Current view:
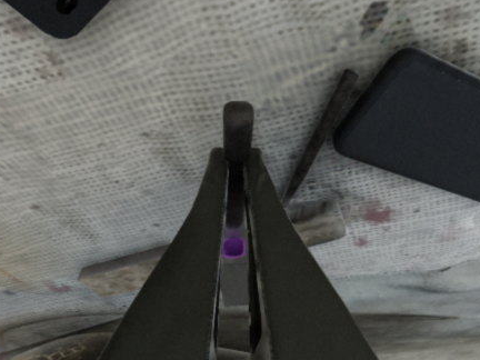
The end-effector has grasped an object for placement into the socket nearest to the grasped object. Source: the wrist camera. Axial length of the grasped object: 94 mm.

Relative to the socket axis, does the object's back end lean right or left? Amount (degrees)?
Right, 4°
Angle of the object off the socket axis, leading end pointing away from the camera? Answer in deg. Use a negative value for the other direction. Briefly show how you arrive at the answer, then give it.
Leading end at (232, 236)
50 mm back along its center line: (234, 187)
If it were straight, that would be at (223, 165)
The difference has a component of 20.4 px closer to the camera
At about 1.83 px/mm, that's 20.4 / 1.83 = 11.1 mm
Its back end leans asin(11.1 / 50) = 13° that way, so its leading end points farther from the camera
Answer: 13
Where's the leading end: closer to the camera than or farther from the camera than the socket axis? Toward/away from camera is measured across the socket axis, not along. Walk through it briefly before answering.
Leading end at (232, 236), socket at (233, 247)
Gap along the axis ≈ 4.8 mm
Pushed straight in, it lands at (233, 242)
Its miss has a component of 4.8 px farther from the camera
Scale that way ≈ 1.75 px/mm
Offset = 4.8 / 1.75 = 2.7 mm
Answer: Farther
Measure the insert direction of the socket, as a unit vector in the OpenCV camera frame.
[0.04, 0.78, 0.63]
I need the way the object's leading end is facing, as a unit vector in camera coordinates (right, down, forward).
[-0.06, 0.63, 0.77]
